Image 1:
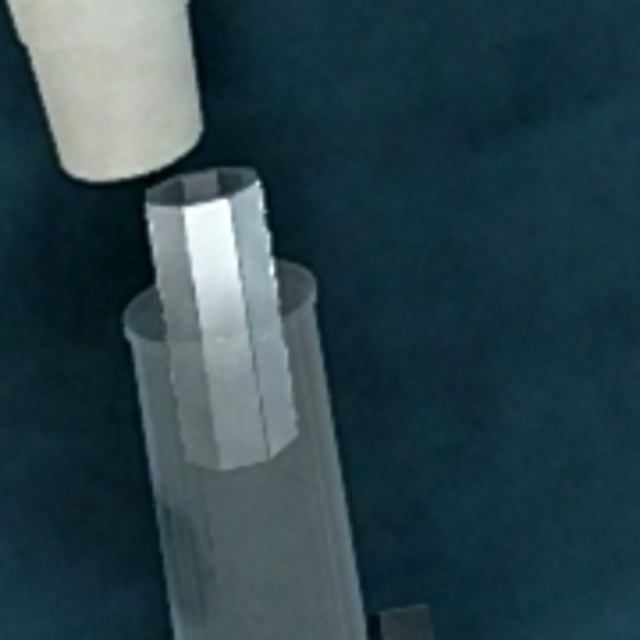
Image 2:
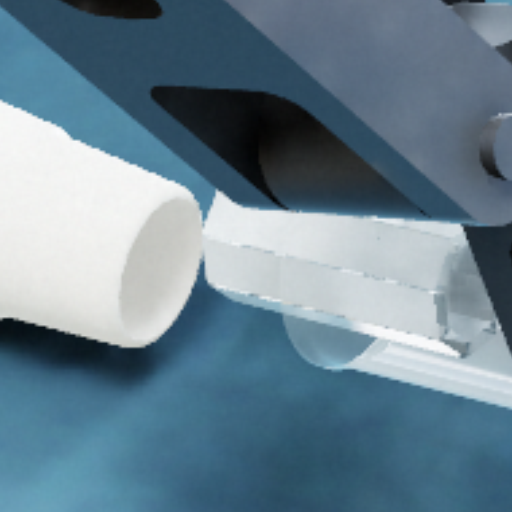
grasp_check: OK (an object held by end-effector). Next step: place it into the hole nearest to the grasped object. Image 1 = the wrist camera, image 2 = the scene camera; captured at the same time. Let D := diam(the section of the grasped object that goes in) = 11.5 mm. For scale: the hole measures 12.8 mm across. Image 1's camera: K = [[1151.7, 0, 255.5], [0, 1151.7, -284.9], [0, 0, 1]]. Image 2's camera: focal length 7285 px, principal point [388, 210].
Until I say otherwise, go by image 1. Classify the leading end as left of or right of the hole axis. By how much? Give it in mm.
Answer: right, 6.0 mm
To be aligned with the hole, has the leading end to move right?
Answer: no
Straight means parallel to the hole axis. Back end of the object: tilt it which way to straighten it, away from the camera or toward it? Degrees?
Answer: Away from the camera, 8°
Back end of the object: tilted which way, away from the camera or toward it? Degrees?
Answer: Toward the camera, 8°
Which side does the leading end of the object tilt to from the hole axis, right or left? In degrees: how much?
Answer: right, 3 degrees
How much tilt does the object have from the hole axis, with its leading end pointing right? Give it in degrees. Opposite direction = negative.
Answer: 3
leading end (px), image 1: [201, 186]
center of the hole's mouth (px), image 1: [133, 149]
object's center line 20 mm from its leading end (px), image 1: [233, 389]
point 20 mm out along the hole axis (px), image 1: [172, 334]
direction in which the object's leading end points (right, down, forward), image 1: [-0.16, -0.98, 0.10]
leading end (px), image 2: [243, 231]
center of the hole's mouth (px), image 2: [160, 269]
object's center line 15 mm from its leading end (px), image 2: [385, 264]
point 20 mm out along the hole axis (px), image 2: [357, 336]
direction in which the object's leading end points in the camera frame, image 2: [-0.81, -0.19, 0.55]
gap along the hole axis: 4.6 mm
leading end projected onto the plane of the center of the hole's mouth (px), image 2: [198, 215]
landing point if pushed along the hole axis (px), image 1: [192, 142]
